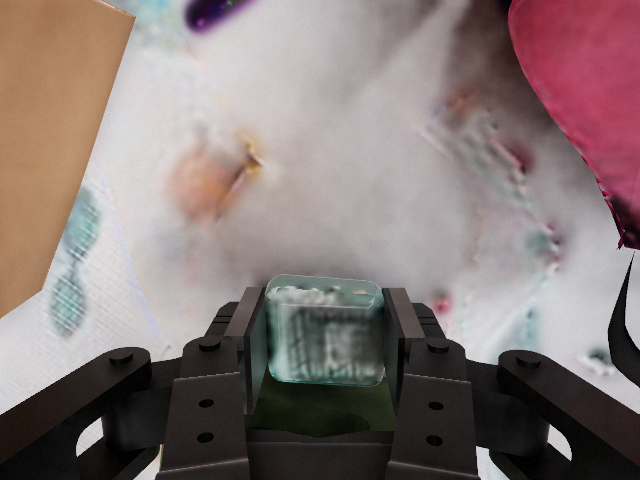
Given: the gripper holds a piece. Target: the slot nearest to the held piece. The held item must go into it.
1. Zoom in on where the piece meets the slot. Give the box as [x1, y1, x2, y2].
[200, 180, 500, 480]
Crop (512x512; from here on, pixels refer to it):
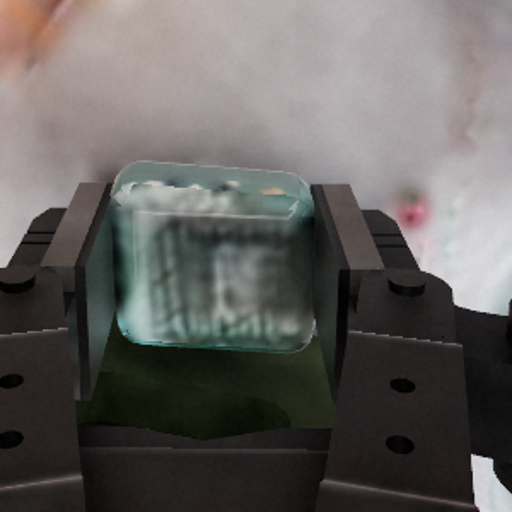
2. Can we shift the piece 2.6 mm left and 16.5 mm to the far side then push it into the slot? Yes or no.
No. That move goes the wrong way. Swing the piece's back end 7 degrees right, pivoting on its leading end. Move the piece 2.6 mm left and 16.5 mm to the near side. Then guide it straight in.
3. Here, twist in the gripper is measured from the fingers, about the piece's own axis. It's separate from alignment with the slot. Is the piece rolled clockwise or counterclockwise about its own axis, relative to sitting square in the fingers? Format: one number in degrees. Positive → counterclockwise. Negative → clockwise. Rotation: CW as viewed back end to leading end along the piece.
0
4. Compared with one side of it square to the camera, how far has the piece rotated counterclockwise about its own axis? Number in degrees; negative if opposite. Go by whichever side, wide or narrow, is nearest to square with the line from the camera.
1
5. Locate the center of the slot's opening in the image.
(183, 416)
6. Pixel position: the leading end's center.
(214, 334)
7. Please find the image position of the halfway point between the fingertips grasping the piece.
(213, 244)
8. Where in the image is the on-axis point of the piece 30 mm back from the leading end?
(224, 183)
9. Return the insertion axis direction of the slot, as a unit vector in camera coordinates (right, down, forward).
[-0.17, 0.95, 0.26]
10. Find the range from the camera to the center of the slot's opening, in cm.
15.2 cm
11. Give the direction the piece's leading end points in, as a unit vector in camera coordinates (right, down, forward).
[-0.06, 0.96, 0.26]
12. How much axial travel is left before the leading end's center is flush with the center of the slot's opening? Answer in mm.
6.8 mm
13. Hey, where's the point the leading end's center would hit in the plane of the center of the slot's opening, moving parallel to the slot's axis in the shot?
(207, 366)
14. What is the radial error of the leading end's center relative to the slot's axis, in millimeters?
16.7 mm
